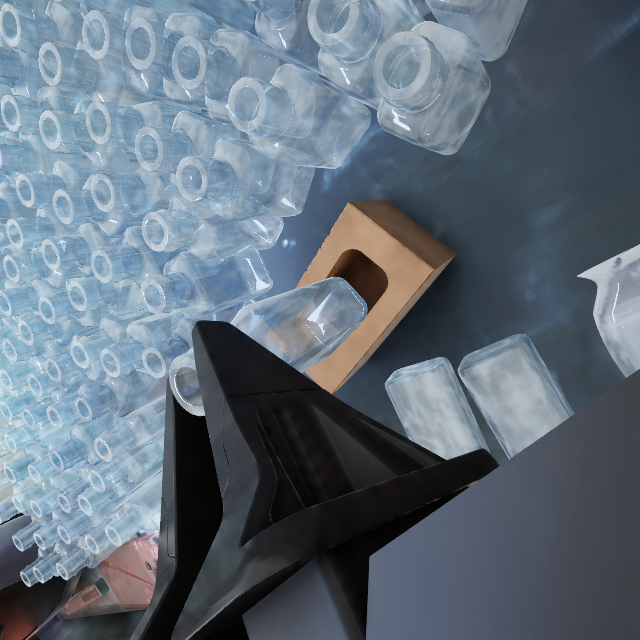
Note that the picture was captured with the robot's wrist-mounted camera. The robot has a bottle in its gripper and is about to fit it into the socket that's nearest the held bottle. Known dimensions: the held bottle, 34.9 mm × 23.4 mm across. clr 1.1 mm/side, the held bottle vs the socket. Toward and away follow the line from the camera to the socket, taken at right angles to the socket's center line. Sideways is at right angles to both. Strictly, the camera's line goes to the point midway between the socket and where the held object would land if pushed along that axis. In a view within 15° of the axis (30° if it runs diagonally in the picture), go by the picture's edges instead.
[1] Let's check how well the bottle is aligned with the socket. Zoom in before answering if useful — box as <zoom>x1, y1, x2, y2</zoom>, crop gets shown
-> <zoom>100, 150, 460, 510</zoom>
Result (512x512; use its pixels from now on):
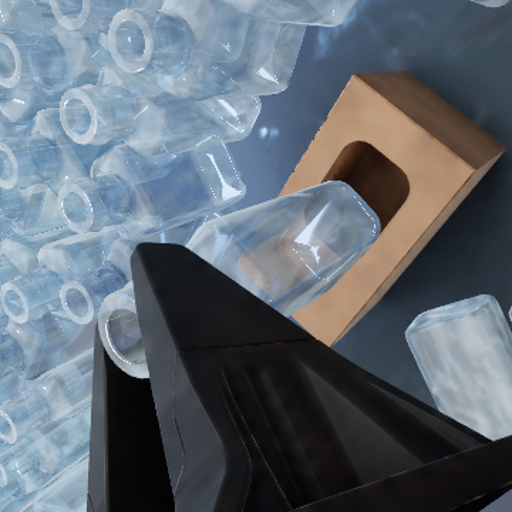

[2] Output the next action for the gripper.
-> Tilt the bottle's back end 2° down in the image, pivoting on its leading end. Twist it 6° counterclockwise, as seen from its back end. Shift the bottle 5.6 mm up in the image and 6.9 mm closer to the camera. Then slide it straight in.

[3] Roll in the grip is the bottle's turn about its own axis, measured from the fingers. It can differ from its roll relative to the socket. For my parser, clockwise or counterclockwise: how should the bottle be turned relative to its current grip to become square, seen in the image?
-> counterclockwise

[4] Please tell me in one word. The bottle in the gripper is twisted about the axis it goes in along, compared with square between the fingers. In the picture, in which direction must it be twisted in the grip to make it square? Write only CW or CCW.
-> CCW

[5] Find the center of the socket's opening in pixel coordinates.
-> (353, 202)

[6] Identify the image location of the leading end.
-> (331, 235)

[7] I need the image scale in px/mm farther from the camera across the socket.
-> 2.8

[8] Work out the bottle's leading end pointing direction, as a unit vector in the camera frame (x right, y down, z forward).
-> [0.51, -0.25, 0.83]

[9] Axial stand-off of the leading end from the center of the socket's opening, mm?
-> 10.6 mm

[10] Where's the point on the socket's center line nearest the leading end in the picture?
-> (339, 210)

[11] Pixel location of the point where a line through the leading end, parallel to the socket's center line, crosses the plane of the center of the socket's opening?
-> (345, 227)
